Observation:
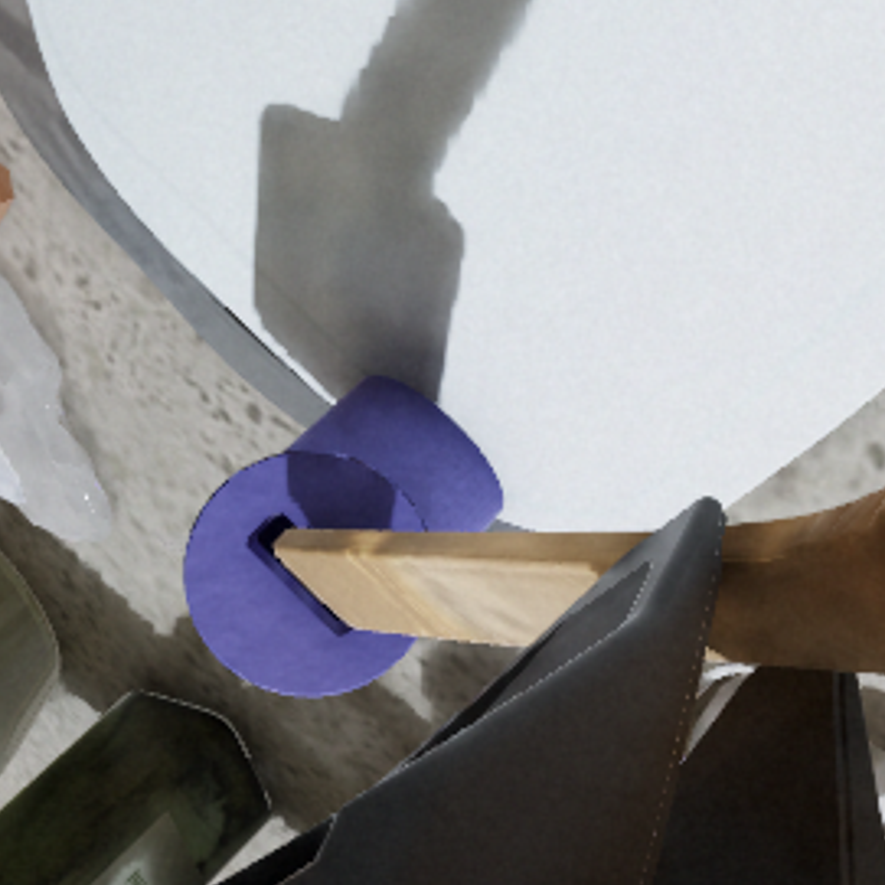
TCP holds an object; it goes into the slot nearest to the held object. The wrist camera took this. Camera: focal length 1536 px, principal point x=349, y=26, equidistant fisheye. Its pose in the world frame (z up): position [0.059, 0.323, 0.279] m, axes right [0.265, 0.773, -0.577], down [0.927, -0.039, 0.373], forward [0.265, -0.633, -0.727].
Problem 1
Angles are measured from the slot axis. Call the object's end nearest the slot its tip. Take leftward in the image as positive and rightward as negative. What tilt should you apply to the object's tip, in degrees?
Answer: -16°
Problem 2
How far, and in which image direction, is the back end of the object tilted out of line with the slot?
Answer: 16° to the right
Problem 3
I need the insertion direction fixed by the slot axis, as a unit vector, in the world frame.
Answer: [0.54, -0.62, -0.57]
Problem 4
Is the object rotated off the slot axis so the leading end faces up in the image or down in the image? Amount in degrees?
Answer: down, 1 degree
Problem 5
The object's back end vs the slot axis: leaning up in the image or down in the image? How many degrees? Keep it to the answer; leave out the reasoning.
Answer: up, 1 degree
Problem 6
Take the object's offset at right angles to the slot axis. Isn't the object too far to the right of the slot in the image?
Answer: Yes
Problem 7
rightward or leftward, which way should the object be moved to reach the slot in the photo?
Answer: leftward
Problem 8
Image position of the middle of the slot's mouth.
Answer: x=309, y=574
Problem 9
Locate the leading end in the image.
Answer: x=318, y=578
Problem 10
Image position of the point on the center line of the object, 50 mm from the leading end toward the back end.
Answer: x=397, y=585
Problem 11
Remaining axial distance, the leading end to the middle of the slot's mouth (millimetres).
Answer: Unclear from nearly end-on: probably 0 to 22 mm. A side view would help.
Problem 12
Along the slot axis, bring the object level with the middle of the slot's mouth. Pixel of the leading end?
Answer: x=318, y=577
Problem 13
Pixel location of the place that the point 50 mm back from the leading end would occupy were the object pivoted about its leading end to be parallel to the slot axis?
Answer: x=313, y=591
